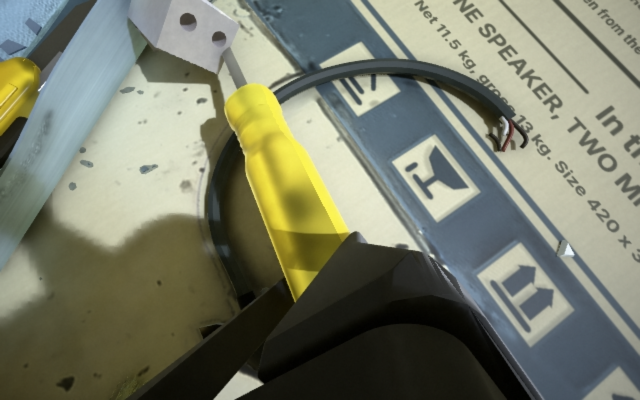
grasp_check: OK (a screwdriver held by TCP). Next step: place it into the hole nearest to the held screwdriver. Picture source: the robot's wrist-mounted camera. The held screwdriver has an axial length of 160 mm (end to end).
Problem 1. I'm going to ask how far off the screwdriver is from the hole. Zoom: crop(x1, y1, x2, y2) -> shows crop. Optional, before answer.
crop(200, 0, 300, 100)
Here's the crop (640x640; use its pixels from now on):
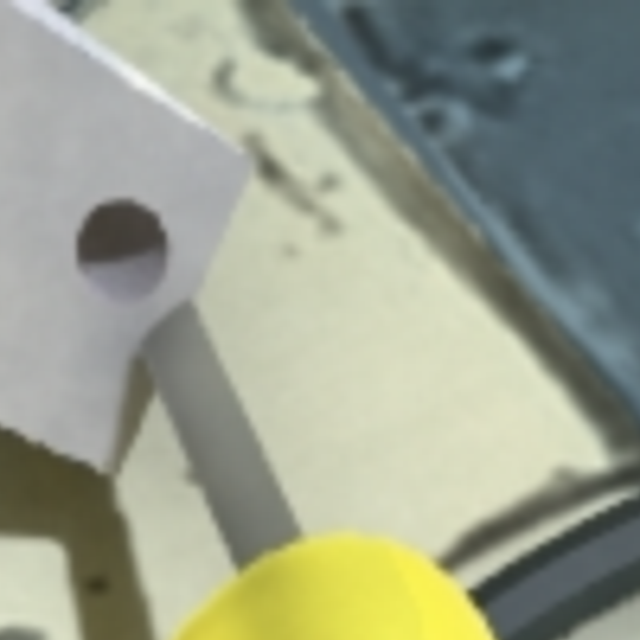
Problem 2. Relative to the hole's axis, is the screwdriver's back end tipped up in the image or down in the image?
down
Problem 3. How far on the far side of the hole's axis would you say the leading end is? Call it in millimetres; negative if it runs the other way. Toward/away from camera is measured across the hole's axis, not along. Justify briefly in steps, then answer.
Leading end at (164, 322), hole at (123, 252)
Gap along the axis ≈ 3.1 mm
Pushed straight in, it lands at (148, 307)
Its miss has a component of 51.8 px farther from the camera
Scale that way ≈ 11.47 px/mm
Offset = 51.8 / 11.47 = 4.5 mm
Final answer: +4.5
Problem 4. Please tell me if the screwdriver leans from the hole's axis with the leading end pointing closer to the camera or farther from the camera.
farther
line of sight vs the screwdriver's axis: 33°
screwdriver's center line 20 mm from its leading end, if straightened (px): (277, 421)
